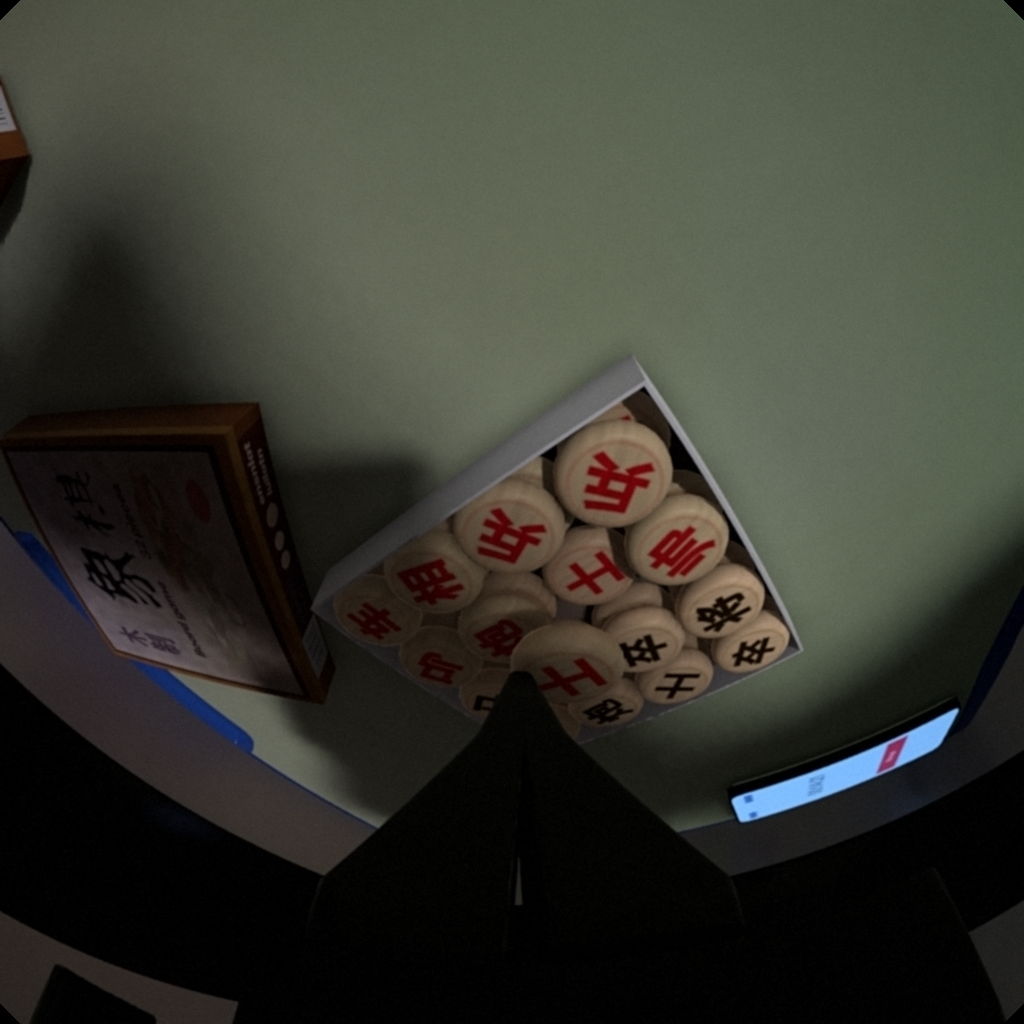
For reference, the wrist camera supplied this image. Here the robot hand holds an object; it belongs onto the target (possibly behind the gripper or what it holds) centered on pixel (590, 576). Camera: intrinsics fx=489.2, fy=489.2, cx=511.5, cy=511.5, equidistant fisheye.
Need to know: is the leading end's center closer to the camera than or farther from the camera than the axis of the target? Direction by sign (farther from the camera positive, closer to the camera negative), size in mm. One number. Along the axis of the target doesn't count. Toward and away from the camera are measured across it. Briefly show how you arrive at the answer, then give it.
Leading end at (567, 652), target at (590, 576)
Gap along the axis ≈ 23.9 mm
Pushed straight on, it lands at (565, 583)
Its miss has a component of 4.8 px farther from the camera
Scale that way ≈ 2.6 px/mm
Offset = 4.8 / 2.6 = 1.8 mm
So: +1.8

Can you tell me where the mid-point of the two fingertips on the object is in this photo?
(519, 690)

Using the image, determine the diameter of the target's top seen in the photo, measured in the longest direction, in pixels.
91 px

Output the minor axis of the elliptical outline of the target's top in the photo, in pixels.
65 px

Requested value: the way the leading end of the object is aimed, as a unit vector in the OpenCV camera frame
[0.09, -0.61, 0.79]

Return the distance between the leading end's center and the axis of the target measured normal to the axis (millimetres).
7.4 mm
